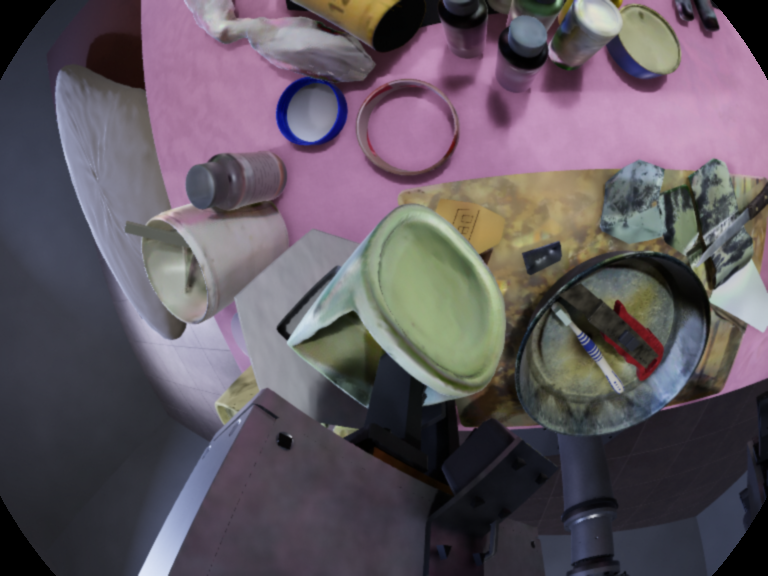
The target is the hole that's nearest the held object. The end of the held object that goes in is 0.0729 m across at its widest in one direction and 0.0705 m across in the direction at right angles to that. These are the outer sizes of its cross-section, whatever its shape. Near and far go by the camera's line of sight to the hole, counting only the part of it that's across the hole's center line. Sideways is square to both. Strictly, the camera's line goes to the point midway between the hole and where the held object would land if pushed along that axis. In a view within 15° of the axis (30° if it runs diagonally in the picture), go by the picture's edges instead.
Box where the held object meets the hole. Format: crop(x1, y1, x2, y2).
crop(190, 220, 490, 520)
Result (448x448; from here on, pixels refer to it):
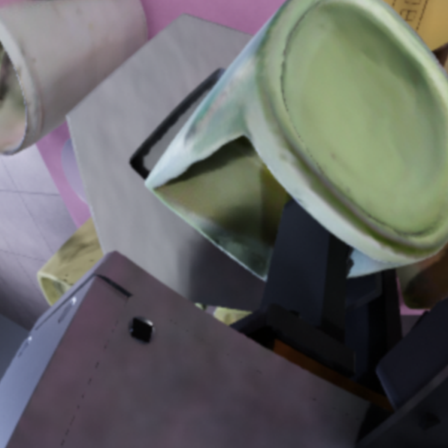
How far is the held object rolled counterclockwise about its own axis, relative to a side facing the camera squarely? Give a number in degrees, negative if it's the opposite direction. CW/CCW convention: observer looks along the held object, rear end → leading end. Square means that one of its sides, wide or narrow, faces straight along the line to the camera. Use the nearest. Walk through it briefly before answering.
Across its leading end, its midline runs from (183, 125) to (297, 224)
Square to the camera, that would run from (209, 107) to (277, 247)
So it's rolled about 27° counterclockwise
=> +27
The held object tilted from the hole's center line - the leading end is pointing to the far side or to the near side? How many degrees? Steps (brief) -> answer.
If it were straight, the held object would be seen about 18° from end-on
It's seen about 34° from end-on
Its rear end leans 34 - 18 = 16° to the far side, so its leading end points to the near side
=> near side, 16 deg
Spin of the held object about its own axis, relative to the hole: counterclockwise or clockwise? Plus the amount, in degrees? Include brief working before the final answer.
Across its leading end, its midline runs from (183, 125) to (297, 224)
Matched to the hole, that would run from (187, 120) to (294, 229)
So it's rolled about 5° counterclockwise
=> counterclockwise, 5 deg
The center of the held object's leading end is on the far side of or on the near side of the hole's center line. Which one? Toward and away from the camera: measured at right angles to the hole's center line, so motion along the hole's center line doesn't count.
near side
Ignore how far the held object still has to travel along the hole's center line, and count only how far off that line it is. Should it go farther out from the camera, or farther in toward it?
Farther out from the camera, 8.1 mm.
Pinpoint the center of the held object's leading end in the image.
(242, 177)
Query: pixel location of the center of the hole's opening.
(228, 160)
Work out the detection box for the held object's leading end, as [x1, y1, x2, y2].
[137, 77, 324, 285]
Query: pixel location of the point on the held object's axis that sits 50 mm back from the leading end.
(313, 143)
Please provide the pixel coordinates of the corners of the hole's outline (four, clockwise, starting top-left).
(123, 158), (222, 62), (322, 159), (237, 264)
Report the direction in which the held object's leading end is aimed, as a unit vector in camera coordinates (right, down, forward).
[-0.58, 0.37, 0.72]
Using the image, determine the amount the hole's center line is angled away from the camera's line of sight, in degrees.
17 deg
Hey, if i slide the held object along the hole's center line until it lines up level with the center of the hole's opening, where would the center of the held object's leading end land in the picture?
(226, 185)
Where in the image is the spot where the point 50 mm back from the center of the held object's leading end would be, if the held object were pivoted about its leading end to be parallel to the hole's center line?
(283, 157)
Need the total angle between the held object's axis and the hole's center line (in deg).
16 deg
